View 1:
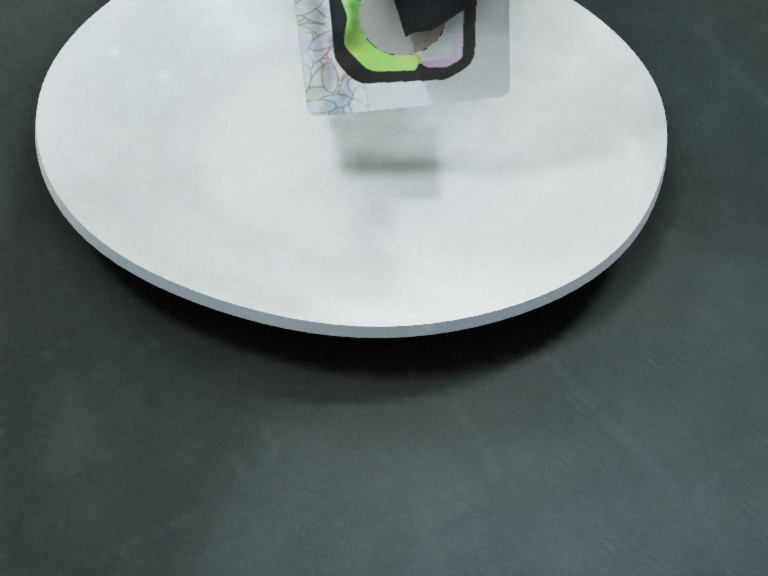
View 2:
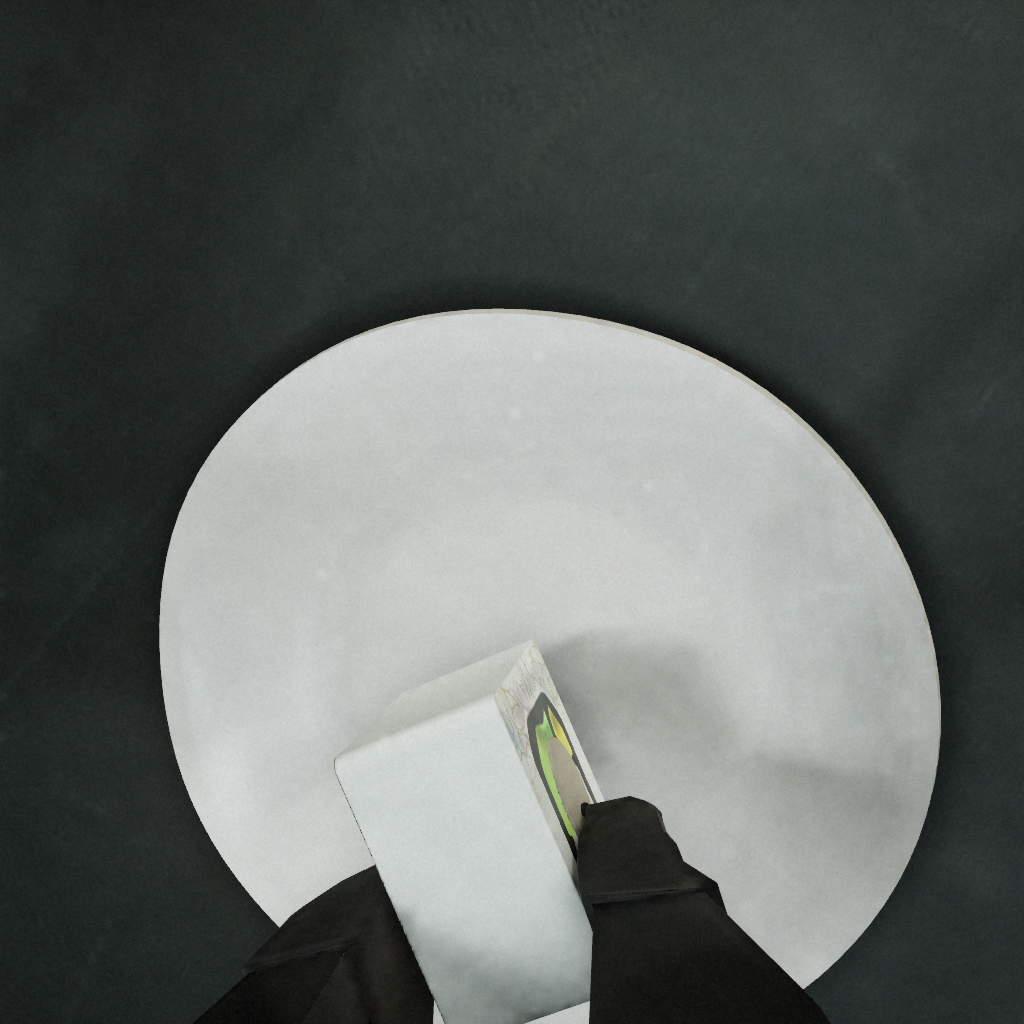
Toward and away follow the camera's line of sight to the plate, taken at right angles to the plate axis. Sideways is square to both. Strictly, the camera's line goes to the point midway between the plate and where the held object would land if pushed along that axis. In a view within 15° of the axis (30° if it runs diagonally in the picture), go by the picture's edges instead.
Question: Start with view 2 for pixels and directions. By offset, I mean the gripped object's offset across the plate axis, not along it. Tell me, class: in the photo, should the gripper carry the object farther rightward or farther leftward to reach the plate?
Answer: It should carry it farther leftward.

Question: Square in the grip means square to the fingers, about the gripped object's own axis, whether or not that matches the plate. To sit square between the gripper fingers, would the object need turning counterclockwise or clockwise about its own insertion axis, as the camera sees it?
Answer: Clockwise

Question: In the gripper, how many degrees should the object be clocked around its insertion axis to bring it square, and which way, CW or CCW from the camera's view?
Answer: 8.9° CW

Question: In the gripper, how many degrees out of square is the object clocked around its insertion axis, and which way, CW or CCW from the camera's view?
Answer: 8.9° CCW

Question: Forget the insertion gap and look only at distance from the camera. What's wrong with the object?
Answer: Too far from the camera.

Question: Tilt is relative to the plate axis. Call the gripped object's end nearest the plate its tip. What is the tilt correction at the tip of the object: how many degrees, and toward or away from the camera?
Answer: 11.4° toward the camera

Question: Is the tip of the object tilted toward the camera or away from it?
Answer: away
